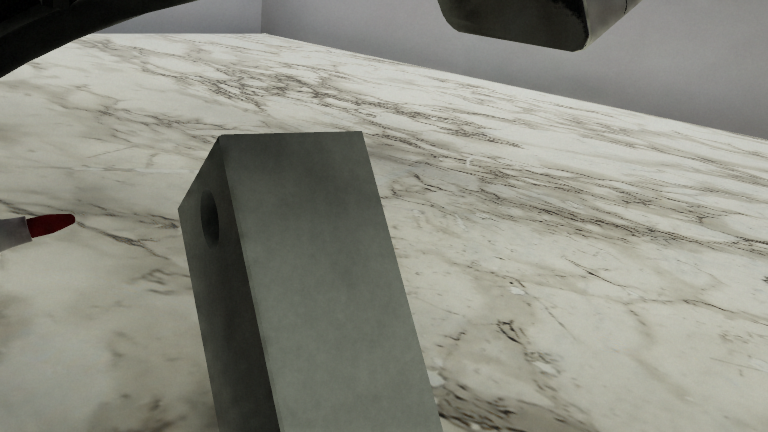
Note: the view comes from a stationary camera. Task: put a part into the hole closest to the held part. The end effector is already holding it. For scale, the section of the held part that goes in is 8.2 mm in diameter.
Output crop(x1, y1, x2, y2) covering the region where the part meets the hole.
crop(0, 40, 260, 300)
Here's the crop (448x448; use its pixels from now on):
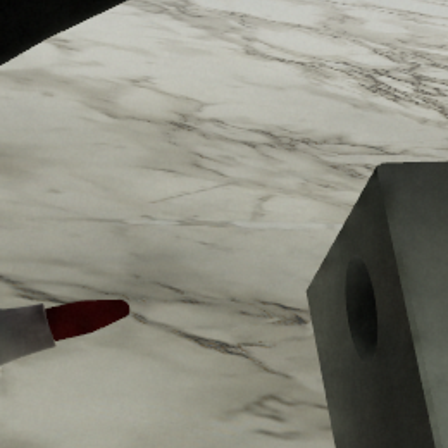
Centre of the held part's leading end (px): [129, 306]
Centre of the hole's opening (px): [360, 309]
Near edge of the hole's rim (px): [376, 308]
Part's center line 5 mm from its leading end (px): [73, 319]
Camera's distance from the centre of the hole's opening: 11.3 cm
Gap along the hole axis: 23 mm
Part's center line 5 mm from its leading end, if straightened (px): [71, 312]
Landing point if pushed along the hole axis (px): [357, 285]
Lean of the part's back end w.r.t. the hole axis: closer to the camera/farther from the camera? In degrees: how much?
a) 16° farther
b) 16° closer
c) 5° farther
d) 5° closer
c
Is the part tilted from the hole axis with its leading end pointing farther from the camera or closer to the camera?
Closer
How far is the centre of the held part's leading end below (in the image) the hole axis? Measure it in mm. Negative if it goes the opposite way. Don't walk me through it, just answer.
-3
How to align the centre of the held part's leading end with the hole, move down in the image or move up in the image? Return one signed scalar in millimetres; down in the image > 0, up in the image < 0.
3
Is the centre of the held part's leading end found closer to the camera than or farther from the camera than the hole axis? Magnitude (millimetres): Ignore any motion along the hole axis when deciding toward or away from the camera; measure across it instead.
0 mm
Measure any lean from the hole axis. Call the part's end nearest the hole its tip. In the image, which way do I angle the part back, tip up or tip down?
Tip down
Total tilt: 10°
